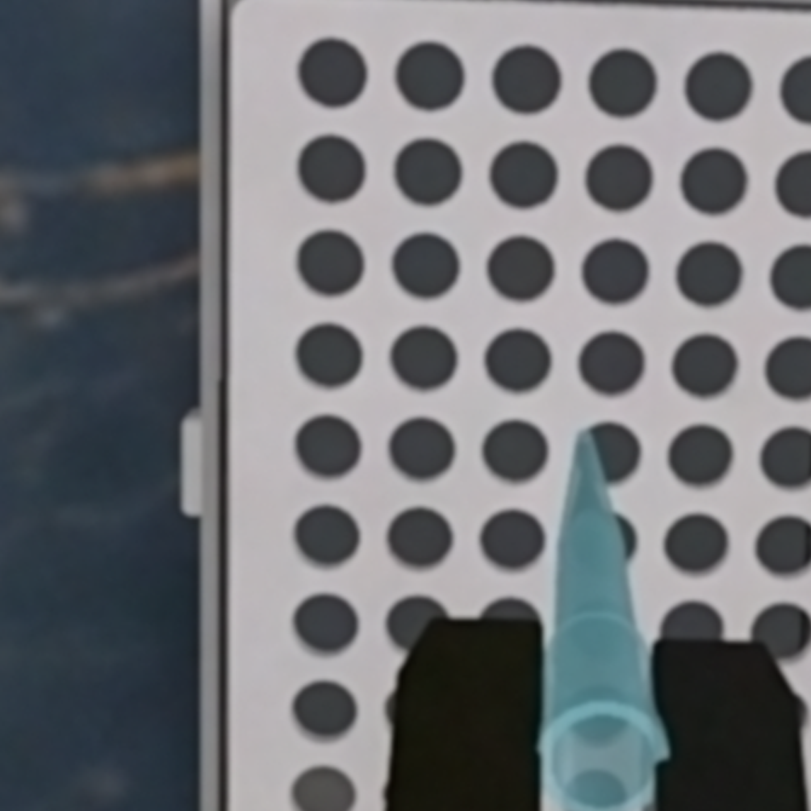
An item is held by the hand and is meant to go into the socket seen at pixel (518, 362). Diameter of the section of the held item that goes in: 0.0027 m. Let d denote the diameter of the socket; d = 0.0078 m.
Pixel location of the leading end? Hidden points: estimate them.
[583, 435]
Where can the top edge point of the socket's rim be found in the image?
[517, 328]
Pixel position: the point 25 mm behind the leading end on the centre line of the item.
[588, 523]
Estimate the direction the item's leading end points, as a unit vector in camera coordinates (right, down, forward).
[-0.03, -0.25, 0.97]
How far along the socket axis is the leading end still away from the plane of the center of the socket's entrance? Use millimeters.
Unclear from nearly end-on: about 1 to 23 mm. A look from the side would help.
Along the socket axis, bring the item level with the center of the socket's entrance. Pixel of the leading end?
[579, 409]
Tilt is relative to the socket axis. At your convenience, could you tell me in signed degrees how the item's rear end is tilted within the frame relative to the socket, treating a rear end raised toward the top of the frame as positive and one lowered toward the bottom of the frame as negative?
-5°
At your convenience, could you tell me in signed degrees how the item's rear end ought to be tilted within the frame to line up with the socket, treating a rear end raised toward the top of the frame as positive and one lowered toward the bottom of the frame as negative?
+5°
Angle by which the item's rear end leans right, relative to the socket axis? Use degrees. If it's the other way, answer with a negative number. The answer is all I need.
-1
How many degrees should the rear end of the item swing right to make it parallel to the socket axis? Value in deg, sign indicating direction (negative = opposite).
1
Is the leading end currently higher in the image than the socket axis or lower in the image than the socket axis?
Lower
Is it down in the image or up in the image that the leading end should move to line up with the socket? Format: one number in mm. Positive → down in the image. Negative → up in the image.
-5.6
